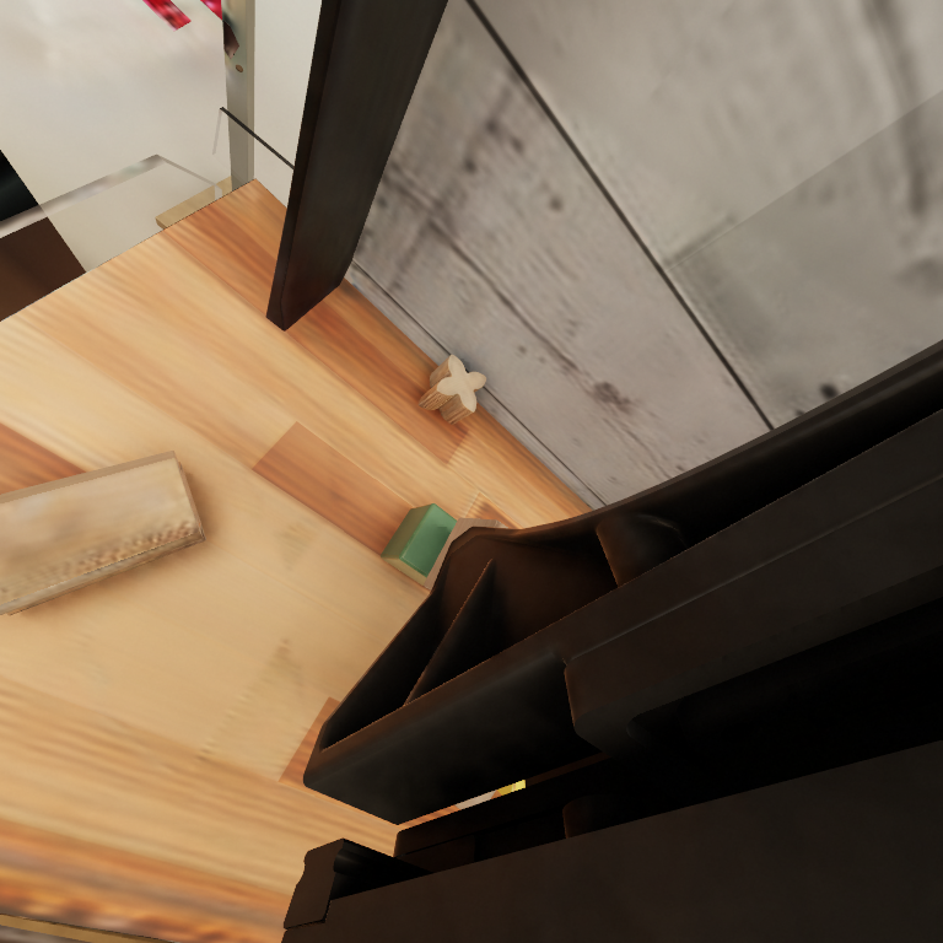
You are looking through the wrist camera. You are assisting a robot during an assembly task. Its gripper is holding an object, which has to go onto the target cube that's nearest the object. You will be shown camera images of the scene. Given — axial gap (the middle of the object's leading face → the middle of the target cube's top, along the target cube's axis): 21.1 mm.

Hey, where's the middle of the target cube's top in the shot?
(441, 546)
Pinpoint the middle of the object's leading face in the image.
(470, 567)
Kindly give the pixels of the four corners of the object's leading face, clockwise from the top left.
(458, 516), (512, 551), (481, 617), (422, 585)
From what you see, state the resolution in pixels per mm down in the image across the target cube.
2.3
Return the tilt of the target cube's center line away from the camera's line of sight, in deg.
26
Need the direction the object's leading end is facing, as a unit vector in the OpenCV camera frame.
[-0.47, 0.08, 0.88]
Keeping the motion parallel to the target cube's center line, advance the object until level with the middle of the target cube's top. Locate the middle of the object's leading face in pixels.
(446, 564)
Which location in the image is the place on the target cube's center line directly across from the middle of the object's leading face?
(464, 546)
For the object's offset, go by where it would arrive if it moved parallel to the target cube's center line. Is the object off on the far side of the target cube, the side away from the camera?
Yes
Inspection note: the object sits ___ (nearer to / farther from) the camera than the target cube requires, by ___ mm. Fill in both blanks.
Farther from, 3.3 mm
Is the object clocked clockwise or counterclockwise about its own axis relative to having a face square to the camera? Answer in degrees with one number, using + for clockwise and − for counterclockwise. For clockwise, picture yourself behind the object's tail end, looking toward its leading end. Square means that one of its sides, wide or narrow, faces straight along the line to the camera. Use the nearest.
10
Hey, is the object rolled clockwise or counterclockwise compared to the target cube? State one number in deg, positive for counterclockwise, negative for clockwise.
4
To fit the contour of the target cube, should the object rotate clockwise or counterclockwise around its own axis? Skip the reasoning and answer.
clockwise
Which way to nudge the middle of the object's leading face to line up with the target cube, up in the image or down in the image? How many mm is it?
8.0 mm up
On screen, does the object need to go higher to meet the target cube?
Yes
